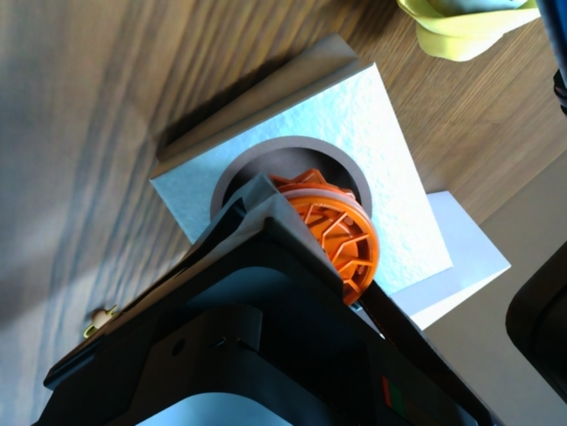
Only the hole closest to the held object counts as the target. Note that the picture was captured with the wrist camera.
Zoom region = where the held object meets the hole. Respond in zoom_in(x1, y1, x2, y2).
zoom_in(130, 80, 390, 340)
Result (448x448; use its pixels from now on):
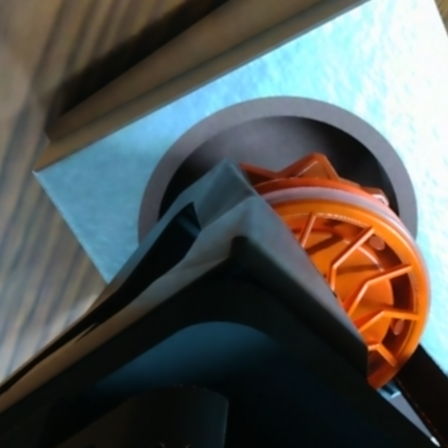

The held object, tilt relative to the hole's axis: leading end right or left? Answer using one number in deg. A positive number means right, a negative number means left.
-1

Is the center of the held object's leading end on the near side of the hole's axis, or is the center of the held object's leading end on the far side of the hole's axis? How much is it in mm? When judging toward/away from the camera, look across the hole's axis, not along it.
2.8 mm to the far side

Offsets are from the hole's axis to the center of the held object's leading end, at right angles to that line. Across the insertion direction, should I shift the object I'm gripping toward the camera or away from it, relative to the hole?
I should shift it toward the camera.

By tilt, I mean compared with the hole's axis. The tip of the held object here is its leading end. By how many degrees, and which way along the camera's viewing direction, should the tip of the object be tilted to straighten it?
4° away from the camera
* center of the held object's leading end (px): (286, 258)
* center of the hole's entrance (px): (279, 234)
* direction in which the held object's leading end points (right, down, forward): [-0.12, -0.45, 0.88]
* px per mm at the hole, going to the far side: 4.0
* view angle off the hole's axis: 24°
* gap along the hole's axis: 7.2 mm
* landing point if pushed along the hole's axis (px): (283, 245)
